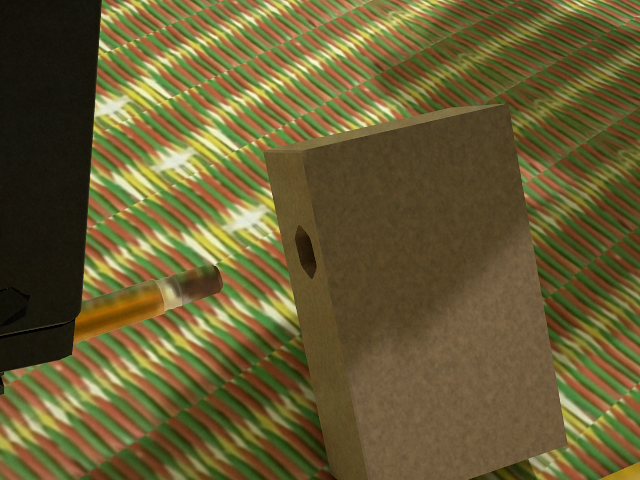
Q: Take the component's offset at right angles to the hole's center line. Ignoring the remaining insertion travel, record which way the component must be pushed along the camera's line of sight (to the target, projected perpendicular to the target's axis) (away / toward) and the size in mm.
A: Away, 7.6 mm
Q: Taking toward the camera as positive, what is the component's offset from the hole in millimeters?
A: 7.6 mm
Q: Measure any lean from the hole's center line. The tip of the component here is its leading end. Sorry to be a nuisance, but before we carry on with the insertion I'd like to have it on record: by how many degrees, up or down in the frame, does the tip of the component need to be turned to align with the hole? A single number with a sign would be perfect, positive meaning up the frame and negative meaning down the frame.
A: -3.2°
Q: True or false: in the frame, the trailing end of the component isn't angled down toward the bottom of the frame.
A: False
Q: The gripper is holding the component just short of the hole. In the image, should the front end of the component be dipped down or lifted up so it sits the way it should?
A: down
